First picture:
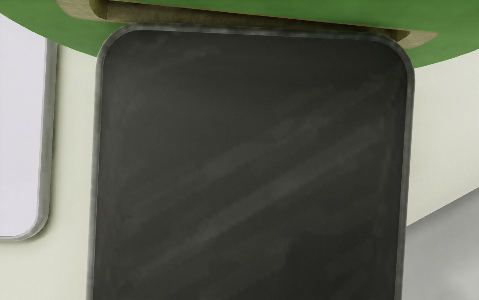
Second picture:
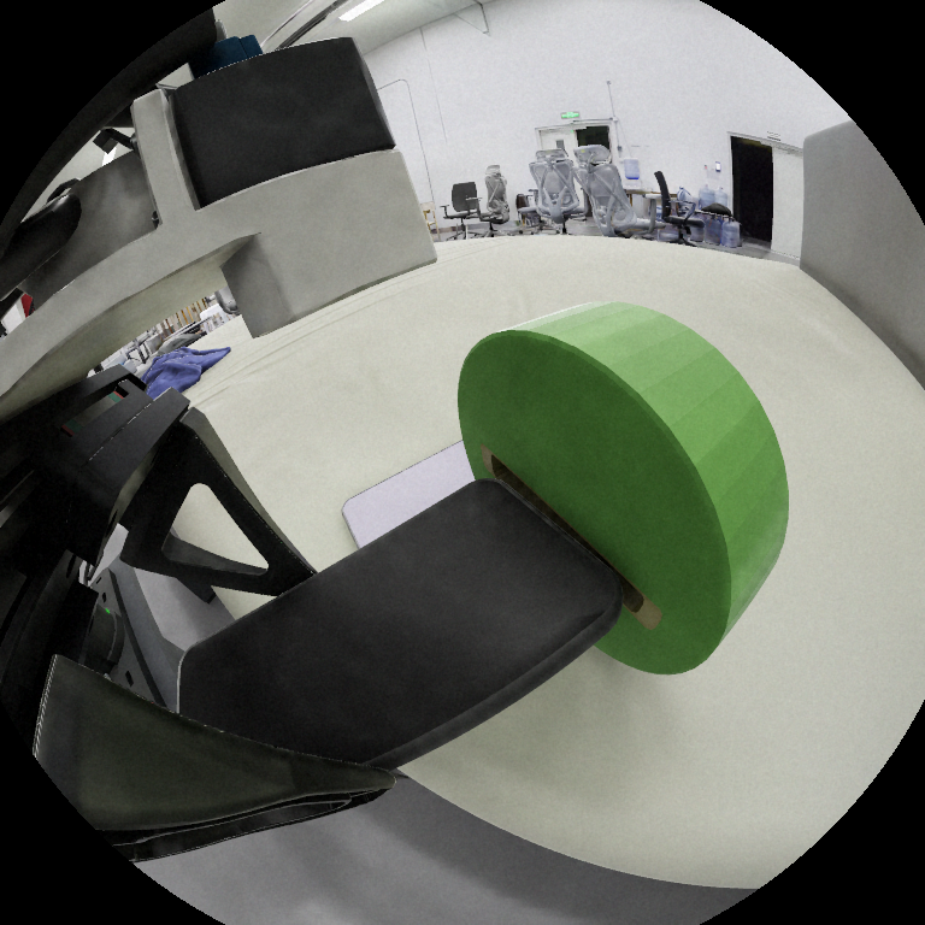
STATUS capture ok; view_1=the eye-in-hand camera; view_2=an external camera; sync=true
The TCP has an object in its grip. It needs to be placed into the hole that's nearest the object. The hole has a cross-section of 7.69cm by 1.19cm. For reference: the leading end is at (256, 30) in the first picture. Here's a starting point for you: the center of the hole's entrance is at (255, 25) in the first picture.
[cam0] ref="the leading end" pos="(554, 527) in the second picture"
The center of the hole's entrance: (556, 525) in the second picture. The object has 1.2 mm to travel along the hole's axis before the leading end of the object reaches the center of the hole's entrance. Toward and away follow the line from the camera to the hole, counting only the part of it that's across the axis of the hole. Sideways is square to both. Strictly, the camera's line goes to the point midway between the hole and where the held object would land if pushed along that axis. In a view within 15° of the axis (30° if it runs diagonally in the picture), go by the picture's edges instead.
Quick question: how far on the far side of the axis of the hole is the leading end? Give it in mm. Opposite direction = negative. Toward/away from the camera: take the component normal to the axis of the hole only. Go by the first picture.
-0.1
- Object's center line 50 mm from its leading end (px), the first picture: (245, 234)
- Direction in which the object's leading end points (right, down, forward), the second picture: [0.84, -0.49, 0.23]
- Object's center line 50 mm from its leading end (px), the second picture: (421, 615)
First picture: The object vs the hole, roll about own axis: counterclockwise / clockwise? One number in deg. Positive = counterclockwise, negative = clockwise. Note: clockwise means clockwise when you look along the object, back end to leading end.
9
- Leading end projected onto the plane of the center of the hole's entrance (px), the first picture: (256, 25)
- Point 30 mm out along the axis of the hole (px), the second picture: (479, 575)
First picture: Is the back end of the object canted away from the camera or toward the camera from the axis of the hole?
Away
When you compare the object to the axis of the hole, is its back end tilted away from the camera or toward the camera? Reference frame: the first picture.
Away
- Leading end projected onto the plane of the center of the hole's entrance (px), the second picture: (557, 525)
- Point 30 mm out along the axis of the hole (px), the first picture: (250, 147)
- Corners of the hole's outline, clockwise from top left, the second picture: (490, 452), (646, 599), (635, 615), (493, 474)
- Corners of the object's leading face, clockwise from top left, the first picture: (120, 17), (395, 29), (379, 41), (133, 30)
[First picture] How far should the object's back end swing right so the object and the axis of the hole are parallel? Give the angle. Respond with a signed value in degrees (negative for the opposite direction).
1
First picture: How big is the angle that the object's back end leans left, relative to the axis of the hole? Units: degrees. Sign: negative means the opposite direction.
1
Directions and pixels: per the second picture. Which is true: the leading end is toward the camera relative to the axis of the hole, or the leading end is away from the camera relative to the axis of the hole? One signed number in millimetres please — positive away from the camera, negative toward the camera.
-0.2
